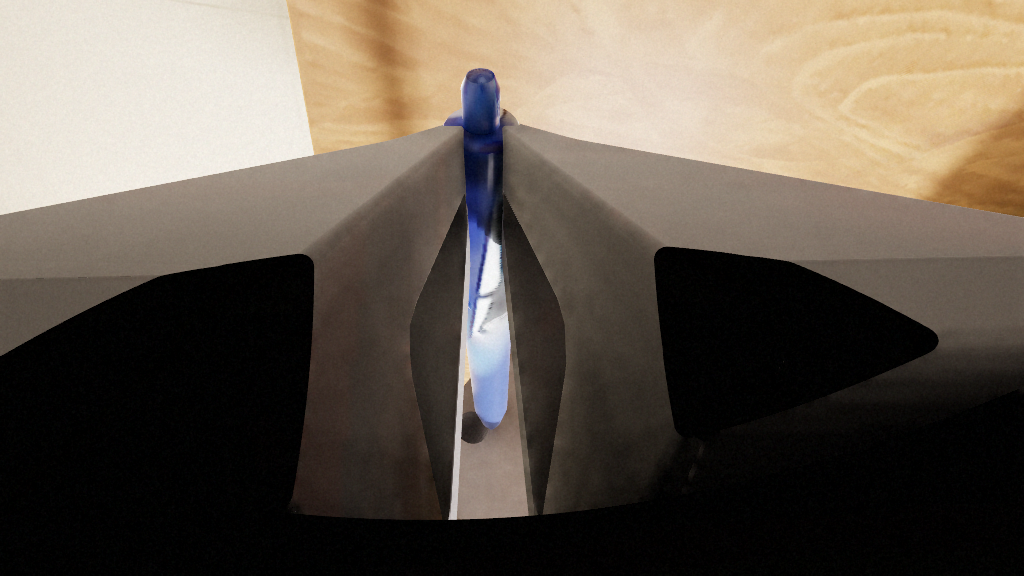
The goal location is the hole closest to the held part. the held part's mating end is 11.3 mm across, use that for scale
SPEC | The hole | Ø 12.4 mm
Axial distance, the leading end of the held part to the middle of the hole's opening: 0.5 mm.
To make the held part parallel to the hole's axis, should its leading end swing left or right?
left
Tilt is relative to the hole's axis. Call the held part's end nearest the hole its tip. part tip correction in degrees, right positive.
-15
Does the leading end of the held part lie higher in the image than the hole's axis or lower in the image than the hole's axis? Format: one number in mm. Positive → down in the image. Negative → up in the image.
-0.8
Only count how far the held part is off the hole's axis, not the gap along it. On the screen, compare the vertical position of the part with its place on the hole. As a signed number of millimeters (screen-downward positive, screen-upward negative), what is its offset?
-0.8 mm
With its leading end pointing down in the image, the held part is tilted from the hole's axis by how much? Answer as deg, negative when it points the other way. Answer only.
-2
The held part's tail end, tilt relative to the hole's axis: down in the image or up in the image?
down
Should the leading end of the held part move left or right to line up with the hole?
left
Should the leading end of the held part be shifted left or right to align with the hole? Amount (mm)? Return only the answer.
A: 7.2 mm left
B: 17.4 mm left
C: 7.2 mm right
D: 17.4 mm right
A
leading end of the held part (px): [491, 426]
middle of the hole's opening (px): [472, 427]
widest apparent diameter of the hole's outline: 33 px
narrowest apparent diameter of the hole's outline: 31 px
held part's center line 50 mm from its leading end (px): [489, 367]
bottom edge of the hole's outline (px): [471, 443]
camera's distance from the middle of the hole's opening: 18.7 cm
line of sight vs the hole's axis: 24°
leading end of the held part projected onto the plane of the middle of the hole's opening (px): [491, 427]
